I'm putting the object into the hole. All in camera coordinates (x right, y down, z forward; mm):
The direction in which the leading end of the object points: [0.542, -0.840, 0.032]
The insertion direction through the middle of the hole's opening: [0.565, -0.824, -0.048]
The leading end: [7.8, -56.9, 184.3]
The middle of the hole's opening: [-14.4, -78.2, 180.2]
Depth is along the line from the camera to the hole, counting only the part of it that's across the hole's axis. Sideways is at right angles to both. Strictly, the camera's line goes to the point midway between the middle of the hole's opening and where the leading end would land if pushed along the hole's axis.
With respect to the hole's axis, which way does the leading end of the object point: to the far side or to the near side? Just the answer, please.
Far side
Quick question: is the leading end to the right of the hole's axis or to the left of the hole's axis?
Right
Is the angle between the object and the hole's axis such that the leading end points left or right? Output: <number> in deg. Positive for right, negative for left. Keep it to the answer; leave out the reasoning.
-1
